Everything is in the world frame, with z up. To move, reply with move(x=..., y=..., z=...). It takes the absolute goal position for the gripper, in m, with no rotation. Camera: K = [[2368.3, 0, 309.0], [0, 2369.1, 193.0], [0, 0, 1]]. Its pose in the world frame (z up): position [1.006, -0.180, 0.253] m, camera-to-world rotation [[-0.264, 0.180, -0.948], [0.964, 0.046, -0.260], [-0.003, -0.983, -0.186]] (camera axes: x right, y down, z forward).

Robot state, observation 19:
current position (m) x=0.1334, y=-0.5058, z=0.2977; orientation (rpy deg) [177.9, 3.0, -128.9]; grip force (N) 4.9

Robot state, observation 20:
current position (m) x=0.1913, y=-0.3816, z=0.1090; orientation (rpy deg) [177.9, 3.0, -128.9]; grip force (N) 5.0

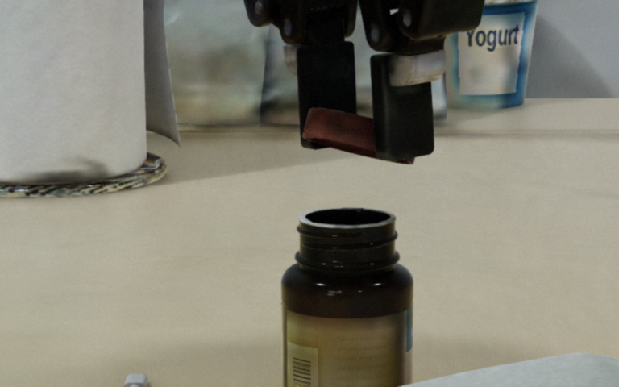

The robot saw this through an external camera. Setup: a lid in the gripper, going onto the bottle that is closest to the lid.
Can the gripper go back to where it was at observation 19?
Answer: move(x=0.1334, y=-0.5058, z=0.2977)
